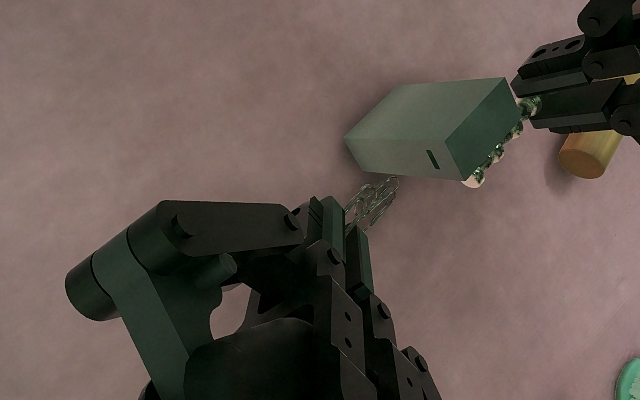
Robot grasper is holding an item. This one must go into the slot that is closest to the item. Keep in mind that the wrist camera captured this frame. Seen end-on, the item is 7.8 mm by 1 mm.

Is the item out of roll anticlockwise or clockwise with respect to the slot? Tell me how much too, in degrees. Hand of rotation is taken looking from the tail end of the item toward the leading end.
Anticlockwise, 3.6 deg
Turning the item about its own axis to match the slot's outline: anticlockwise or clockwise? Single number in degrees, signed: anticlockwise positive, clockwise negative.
-3.6
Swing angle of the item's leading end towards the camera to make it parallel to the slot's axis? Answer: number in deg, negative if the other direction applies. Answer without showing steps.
-1.0
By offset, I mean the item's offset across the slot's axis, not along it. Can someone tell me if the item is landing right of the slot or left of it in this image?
It's landing left of it.
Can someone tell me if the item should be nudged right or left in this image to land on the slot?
It should be nudged right.
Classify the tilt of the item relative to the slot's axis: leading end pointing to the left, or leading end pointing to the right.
Left
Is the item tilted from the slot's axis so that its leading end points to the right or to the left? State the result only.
Left
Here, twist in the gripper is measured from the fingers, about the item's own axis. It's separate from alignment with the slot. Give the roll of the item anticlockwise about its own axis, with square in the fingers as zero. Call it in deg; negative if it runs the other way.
-4.1
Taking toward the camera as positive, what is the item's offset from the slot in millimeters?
3.2 mm
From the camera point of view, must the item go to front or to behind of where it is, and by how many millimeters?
To behind, 3.2 mm
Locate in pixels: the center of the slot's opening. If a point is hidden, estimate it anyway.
(433, 159)
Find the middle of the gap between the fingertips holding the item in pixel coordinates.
(325, 239)
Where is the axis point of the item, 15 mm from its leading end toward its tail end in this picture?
(349, 218)
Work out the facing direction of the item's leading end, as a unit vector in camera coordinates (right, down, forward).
[0.60, -0.71, 0.37]
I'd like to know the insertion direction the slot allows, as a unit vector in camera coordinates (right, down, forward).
[0.66, -0.65, 0.38]
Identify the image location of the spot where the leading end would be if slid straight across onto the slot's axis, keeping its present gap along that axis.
(388, 206)
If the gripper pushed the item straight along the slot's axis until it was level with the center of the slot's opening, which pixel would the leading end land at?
(419, 140)
